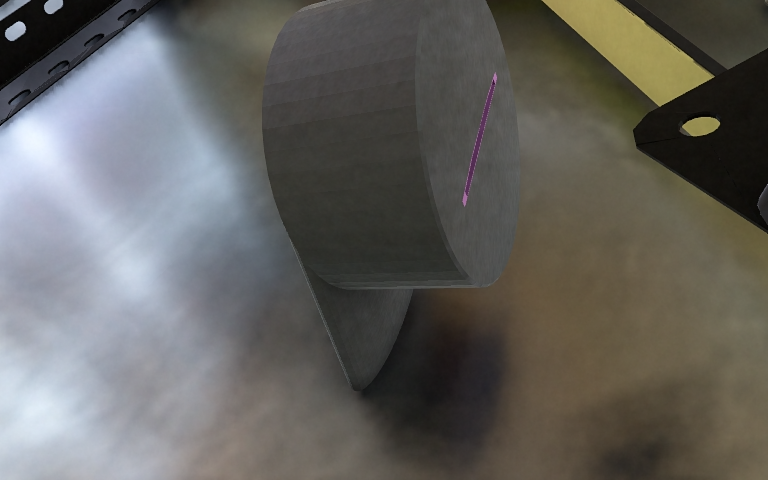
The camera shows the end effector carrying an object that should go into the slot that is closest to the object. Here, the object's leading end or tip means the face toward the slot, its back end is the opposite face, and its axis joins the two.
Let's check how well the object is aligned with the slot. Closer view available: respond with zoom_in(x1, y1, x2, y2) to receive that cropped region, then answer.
zoom_in(368, 0, 768, 400)
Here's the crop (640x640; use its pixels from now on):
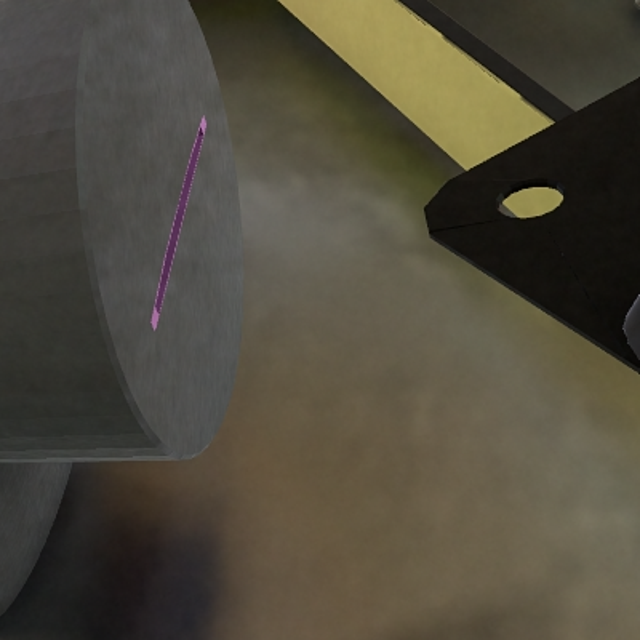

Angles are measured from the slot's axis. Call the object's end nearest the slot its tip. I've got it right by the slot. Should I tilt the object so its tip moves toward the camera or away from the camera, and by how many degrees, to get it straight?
Tip toward the camera, 11°

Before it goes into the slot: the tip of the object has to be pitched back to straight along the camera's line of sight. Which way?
Toward the lens

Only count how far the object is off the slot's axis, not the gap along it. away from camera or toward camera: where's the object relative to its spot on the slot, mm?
toward camera, 3 mm

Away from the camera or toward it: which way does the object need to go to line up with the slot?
away
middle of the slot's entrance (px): (180, 211)
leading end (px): (423, 209)
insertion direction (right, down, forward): [-0.89, 0.05, 0.45]
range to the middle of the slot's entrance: 13.6 cm
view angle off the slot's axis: 73°
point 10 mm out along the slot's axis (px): (255, 201)
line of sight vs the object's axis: 75°
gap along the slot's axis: 30 mm
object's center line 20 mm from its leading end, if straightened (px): (620, 185)
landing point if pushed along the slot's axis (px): (177, 239)
